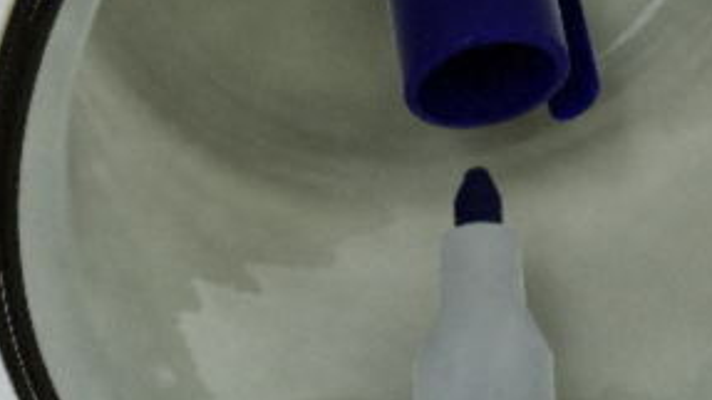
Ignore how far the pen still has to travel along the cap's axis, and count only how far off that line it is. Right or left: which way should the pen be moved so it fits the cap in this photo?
right
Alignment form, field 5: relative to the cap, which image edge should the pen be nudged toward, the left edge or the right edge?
Right edge
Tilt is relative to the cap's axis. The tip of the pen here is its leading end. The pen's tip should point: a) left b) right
a
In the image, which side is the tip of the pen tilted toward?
Right
